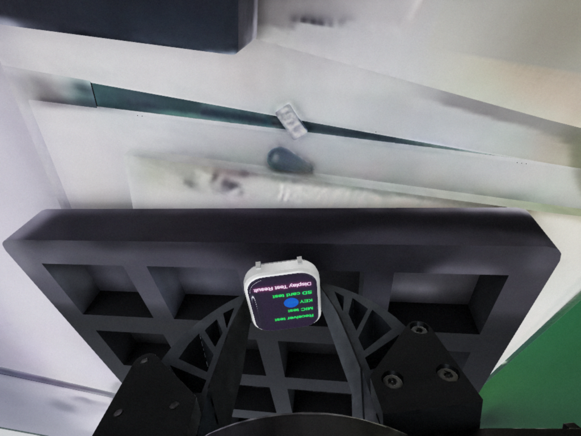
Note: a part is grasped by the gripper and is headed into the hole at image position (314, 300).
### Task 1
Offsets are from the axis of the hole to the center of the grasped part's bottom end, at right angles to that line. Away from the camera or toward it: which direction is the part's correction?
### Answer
Away from the camera.
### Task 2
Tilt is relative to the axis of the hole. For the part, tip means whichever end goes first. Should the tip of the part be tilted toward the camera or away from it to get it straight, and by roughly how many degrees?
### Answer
Toward the camera, 2°
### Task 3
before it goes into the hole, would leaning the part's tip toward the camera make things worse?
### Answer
no
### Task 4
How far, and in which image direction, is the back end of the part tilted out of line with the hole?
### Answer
12° to the right
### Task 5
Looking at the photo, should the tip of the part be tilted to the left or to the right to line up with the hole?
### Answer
To the right.
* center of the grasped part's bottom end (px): x=283, y=287
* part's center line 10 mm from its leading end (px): x=284, y=302
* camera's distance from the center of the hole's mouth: 19.6 cm
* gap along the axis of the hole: 12 mm
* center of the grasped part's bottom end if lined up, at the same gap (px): x=313, y=318
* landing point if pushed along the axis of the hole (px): x=286, y=269
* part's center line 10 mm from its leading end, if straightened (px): x=280, y=302
